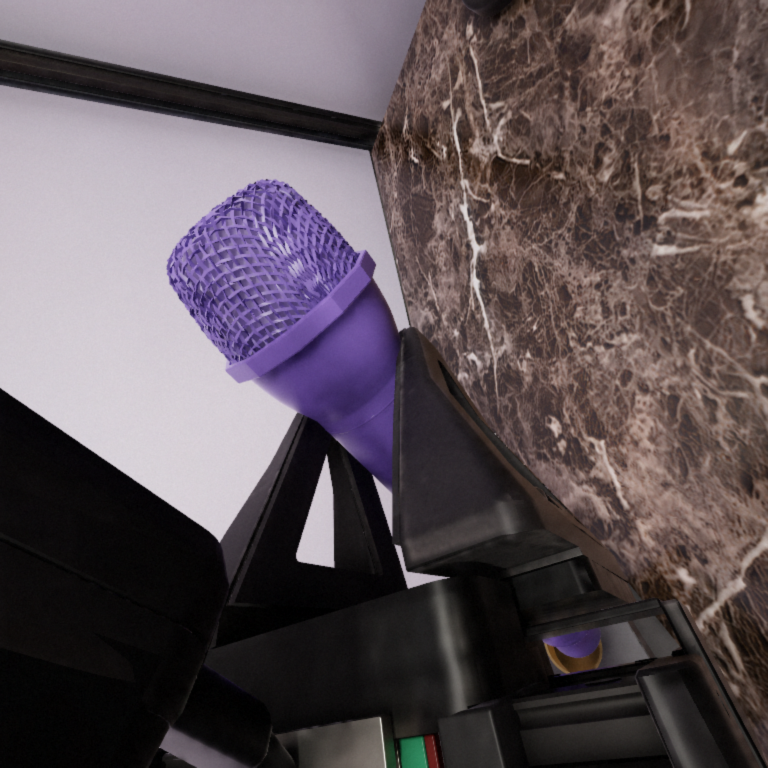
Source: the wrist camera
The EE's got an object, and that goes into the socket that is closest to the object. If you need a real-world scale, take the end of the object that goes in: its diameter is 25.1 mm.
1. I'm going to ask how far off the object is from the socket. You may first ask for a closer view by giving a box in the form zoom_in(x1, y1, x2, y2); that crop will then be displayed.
zoom_in(510, 570, 650, 710)
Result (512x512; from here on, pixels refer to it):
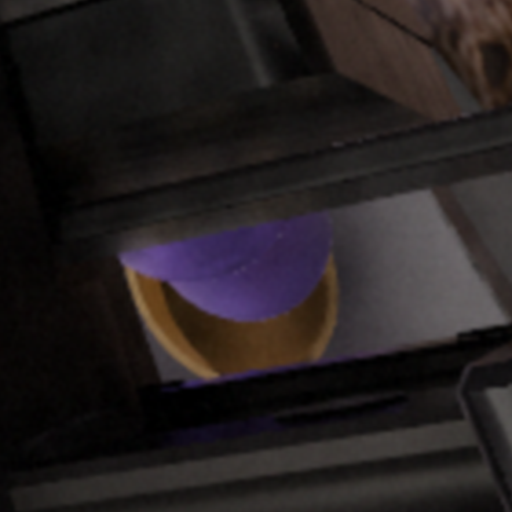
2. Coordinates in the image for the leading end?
[237, 221]
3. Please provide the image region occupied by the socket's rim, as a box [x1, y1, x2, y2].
[132, 161, 328, 379]
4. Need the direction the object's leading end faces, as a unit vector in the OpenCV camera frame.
[0.58, 0.70, 0.41]
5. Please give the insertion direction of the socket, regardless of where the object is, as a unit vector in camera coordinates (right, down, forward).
[0.60, 0.54, 0.59]
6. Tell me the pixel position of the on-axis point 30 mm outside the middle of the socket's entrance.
[153, 229]
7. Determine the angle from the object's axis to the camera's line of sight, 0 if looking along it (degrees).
27.5
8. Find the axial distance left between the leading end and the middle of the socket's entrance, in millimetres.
16.0
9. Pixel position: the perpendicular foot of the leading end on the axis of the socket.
[189, 247]
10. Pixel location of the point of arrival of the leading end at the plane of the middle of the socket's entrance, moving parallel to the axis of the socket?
[272, 241]
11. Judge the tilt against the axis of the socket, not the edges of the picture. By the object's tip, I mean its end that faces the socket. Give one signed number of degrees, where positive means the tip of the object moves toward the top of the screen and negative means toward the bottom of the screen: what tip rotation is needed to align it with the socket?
11.2
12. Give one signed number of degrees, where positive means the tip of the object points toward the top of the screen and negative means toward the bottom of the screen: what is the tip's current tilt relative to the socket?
-11.2
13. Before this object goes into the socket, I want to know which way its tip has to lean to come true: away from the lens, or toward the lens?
Away from the lens
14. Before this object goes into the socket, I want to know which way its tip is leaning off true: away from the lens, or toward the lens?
Toward the lens
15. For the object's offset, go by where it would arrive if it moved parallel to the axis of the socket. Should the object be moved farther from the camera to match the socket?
Yes
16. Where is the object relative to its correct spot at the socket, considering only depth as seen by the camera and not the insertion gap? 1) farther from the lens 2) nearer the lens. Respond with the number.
2
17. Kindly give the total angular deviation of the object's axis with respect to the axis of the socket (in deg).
13.6
